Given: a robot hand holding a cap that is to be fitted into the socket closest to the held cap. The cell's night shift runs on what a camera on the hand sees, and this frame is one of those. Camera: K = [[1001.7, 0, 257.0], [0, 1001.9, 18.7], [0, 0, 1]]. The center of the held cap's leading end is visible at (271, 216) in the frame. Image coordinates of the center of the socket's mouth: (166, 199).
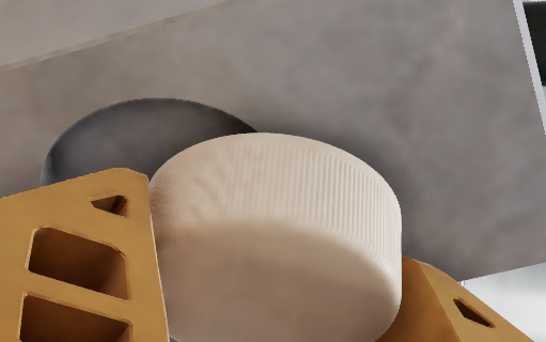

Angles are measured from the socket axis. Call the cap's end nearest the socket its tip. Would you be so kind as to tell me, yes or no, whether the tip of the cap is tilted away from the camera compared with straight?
No

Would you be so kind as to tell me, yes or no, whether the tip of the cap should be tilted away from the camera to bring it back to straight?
Yes

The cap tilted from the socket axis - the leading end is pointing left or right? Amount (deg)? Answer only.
Right, 3 degrees
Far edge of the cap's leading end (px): (263, 286)
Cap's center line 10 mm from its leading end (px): (266, 278)
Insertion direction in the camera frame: [0.01, -0.54, 0.84]
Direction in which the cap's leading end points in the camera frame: [0.08, -0.68, 0.73]
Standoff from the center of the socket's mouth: 4.5 mm
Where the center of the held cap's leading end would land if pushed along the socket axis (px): (271, 194)
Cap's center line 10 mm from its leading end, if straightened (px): (271, 269)
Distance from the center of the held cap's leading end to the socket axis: 15.3 mm
